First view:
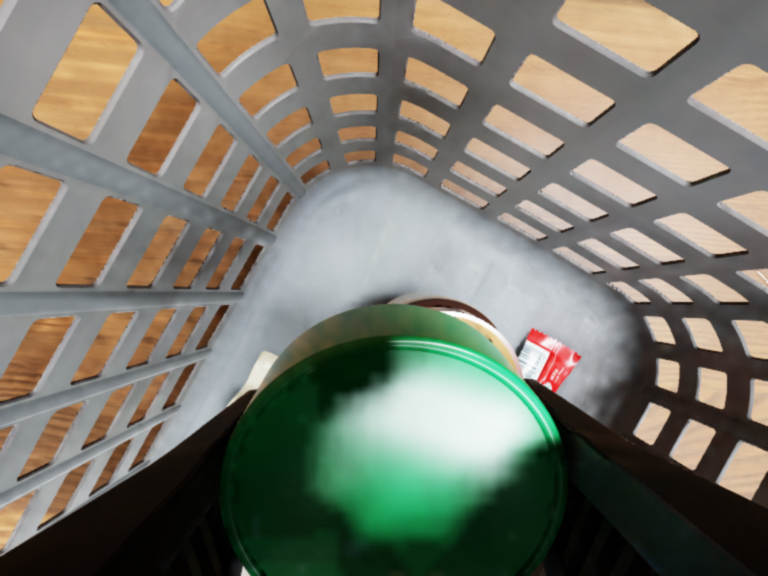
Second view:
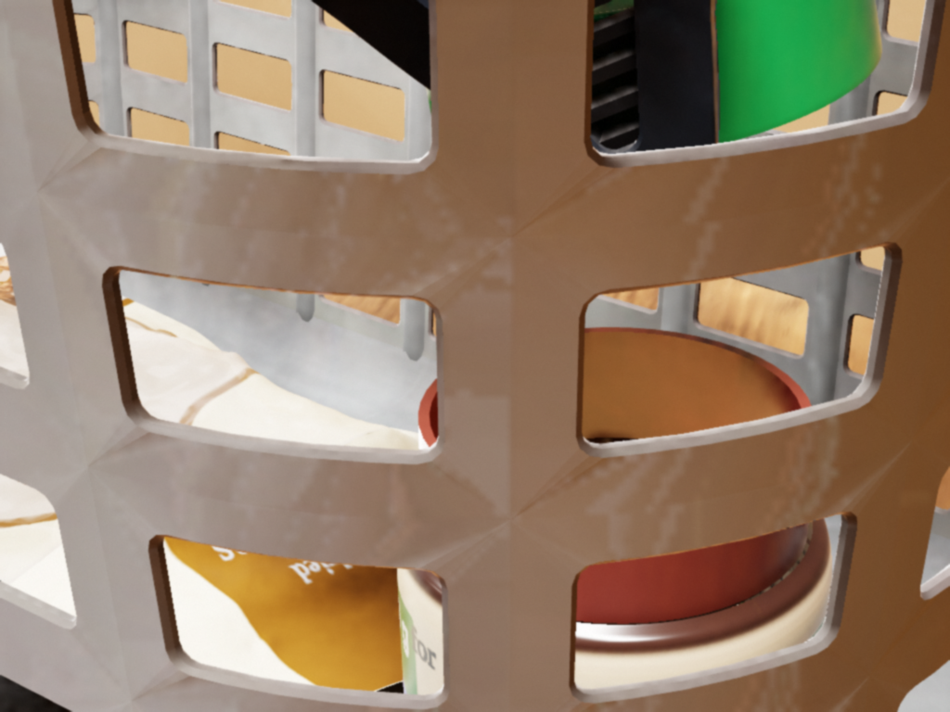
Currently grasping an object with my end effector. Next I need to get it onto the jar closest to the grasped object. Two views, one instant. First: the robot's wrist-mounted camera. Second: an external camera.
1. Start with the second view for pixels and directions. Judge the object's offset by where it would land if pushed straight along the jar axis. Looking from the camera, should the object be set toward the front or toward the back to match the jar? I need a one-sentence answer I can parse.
It should be set toward the front.

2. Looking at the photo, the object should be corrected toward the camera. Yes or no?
Yes

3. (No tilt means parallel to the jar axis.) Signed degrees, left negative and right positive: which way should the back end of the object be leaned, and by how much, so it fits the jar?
+10°

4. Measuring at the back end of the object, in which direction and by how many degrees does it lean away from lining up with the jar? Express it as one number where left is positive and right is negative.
+10°

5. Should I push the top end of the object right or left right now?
Right

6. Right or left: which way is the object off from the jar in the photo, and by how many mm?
Right, 5.0 mm

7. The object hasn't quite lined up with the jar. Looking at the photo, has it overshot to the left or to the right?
It has overshot to the right.

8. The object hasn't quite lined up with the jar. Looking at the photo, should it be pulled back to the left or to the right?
It should be pulled back to the left.
